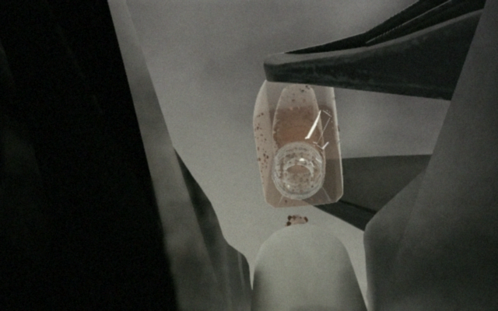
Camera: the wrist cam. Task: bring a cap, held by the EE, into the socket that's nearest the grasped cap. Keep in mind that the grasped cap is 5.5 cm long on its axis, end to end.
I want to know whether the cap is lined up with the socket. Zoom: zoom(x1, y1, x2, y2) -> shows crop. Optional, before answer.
zoom(220, 91, 440, 311)
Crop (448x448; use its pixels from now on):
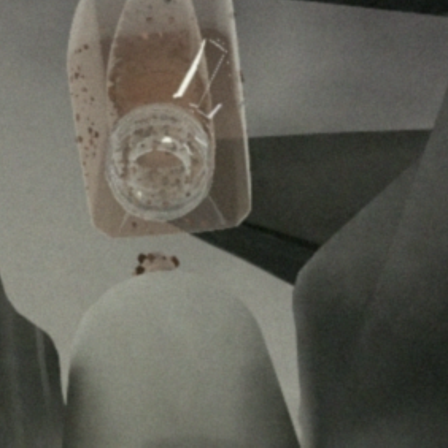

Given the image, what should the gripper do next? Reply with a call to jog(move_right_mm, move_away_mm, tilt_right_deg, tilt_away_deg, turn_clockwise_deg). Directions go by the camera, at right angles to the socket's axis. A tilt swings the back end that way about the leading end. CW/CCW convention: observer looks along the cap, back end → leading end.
jog(-0.6, -1.7, -3, 11, 0)
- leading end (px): (156, 269)
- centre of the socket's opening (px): (158, 178)
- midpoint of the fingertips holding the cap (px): (158, 175)
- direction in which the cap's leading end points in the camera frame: [0.04, -0.19, 0.98]

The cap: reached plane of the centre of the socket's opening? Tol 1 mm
no
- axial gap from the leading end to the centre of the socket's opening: 17.7 mm
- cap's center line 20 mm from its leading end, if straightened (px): (146, 385)
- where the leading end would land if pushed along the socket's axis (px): (162, 193)
